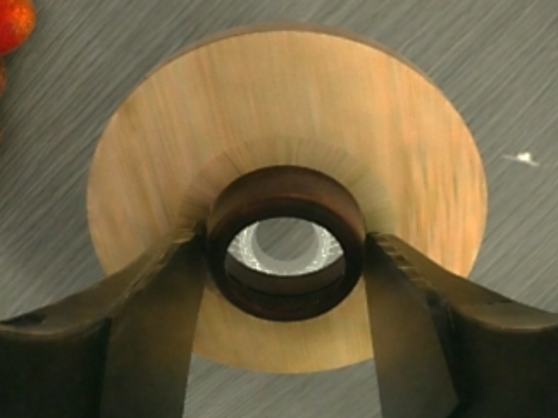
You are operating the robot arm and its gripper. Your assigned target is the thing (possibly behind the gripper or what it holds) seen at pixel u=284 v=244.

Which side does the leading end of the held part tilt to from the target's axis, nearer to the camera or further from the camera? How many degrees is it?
nearer, 15.0°
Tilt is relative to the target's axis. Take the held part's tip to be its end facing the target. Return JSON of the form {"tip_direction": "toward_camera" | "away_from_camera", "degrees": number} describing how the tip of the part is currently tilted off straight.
{"tip_direction": "toward_camera", "degrees": 15.0}
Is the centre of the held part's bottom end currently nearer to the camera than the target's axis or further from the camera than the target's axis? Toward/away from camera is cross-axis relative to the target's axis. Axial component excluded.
nearer
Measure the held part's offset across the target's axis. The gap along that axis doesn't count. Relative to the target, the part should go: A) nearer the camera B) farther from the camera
B
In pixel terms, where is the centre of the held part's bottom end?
(286, 215)
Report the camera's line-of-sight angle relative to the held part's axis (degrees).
31.7°
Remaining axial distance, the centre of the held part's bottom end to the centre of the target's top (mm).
25.3 mm
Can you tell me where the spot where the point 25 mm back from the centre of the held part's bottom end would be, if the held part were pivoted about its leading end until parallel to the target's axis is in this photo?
(285, 242)
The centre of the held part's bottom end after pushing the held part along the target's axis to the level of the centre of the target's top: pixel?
(287, 194)
